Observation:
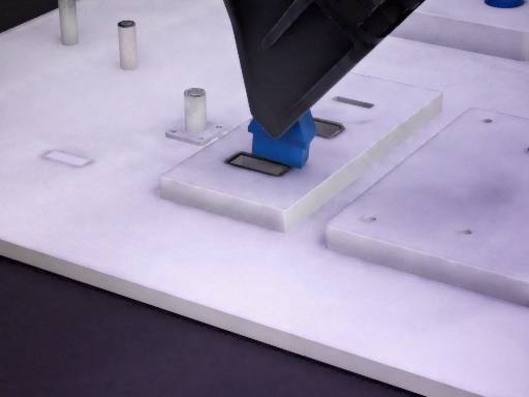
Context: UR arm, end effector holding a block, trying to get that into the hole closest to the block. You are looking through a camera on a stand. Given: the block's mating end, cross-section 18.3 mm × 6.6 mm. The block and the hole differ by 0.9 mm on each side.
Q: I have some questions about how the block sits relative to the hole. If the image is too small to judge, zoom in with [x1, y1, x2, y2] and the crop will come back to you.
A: [170, 40, 360, 230]
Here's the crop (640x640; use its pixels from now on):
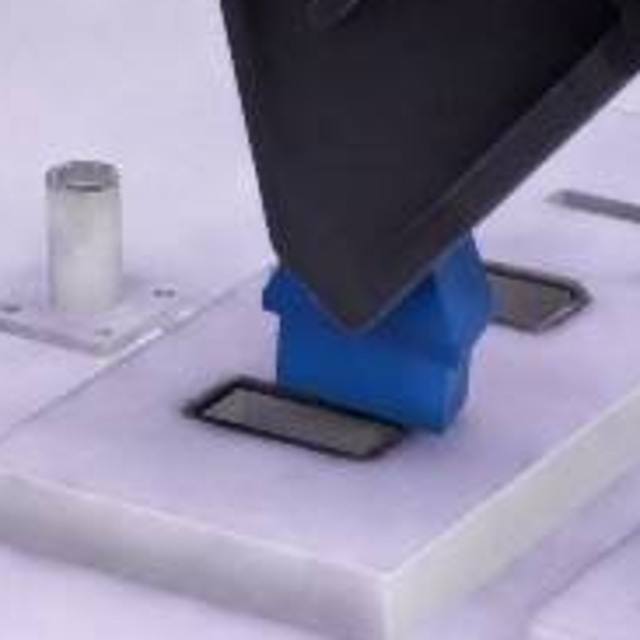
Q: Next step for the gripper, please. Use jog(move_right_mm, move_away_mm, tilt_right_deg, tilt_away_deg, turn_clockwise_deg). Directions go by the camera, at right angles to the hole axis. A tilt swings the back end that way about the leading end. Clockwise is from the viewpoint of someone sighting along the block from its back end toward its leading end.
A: jog(-7.2, 1.3, -4, 13, 9)
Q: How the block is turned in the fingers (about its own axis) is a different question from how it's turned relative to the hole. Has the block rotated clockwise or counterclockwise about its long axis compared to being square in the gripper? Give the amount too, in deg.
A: 9 deg counterclockwise
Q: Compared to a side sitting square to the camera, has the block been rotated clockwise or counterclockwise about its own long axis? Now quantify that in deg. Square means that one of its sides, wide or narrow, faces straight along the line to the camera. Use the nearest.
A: 20 deg clockwise
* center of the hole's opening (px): [299, 418]
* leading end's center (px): [370, 392]
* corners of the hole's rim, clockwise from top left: [192, 412], [237, 381], [406, 424], [362, 455]
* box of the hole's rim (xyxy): [192, 381, 406, 455]
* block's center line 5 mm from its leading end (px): [373, 352]
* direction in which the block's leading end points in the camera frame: [-0.06, 0.77, 0.64]
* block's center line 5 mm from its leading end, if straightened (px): [369, 346]
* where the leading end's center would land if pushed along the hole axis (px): [370, 422]
